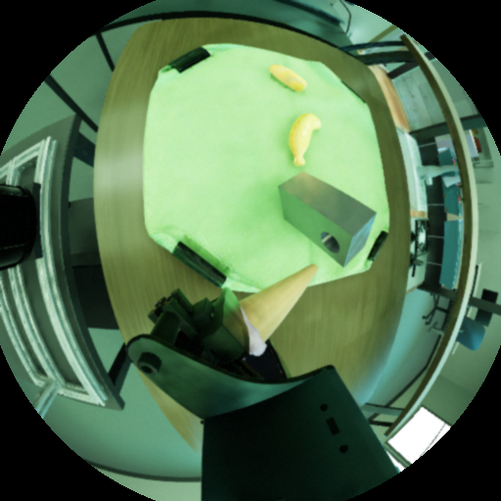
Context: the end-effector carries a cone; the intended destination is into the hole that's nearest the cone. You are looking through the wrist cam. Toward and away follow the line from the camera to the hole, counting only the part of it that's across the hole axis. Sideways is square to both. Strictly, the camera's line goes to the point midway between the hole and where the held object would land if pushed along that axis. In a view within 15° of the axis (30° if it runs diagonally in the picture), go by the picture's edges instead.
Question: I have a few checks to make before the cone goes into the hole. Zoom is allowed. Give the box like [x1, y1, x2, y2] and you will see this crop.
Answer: [260, 180, 400, 320]
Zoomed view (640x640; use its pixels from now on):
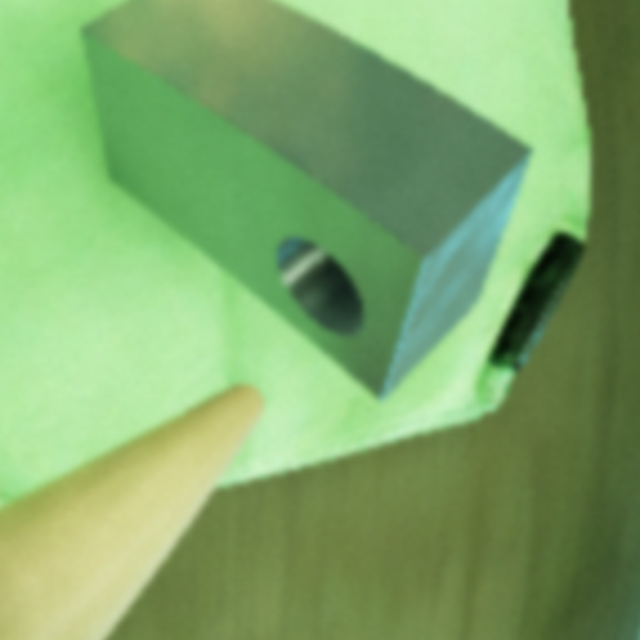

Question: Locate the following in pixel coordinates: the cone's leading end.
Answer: (257, 391)

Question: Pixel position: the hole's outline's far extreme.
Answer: (299, 306)

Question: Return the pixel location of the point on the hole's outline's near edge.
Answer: (341, 265)

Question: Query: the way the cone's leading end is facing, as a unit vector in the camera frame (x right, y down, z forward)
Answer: [0.79, -0.58, 0.21]

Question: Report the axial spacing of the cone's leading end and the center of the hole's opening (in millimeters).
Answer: 19.0 mm

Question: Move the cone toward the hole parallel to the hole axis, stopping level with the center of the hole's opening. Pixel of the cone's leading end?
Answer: (342, 314)

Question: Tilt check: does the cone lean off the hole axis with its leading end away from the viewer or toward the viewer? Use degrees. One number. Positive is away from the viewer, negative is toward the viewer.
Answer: 3

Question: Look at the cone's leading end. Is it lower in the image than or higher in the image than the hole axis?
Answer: lower

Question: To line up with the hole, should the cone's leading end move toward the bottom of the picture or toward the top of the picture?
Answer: up

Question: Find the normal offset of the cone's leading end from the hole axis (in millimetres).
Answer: 5.5 mm
